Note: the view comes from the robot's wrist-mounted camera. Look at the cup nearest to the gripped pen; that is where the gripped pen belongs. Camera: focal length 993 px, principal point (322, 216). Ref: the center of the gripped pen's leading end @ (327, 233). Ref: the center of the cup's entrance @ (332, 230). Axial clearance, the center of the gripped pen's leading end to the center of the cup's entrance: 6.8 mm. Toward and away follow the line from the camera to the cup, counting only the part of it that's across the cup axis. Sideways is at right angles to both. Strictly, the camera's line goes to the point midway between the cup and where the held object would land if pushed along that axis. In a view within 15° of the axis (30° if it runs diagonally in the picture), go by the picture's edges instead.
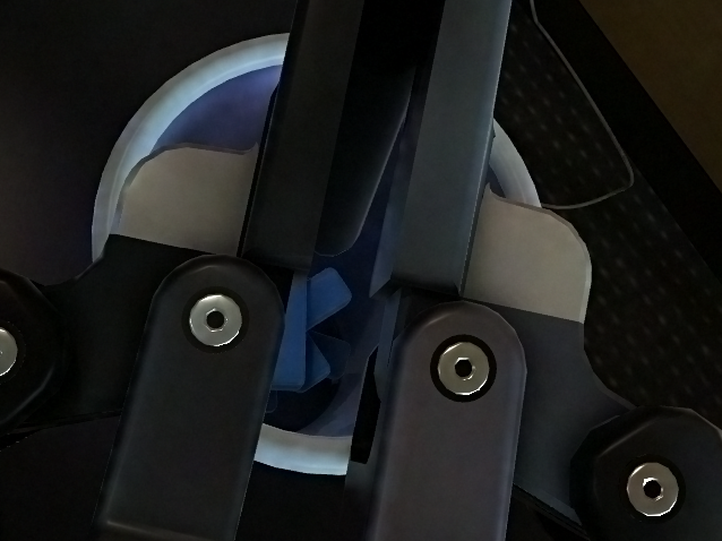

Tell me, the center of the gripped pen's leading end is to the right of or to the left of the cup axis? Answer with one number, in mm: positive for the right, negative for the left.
-0.5

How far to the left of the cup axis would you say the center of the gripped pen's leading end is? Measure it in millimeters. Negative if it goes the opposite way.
0.5

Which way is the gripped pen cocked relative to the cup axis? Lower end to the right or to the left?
right

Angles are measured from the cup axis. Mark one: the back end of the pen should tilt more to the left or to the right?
right

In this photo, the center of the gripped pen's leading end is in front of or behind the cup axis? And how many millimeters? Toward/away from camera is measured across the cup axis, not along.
3.9 mm in front

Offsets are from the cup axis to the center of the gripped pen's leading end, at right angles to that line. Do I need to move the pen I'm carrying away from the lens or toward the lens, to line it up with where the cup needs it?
I need to move it away from the lens.
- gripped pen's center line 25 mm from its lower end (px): (344, 177)
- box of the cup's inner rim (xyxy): [120, 48, 529, 443]
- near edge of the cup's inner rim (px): (230, 414)
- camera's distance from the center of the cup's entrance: 18.8 cm
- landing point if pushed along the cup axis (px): (321, 246)
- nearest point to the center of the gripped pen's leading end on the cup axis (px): (340, 217)
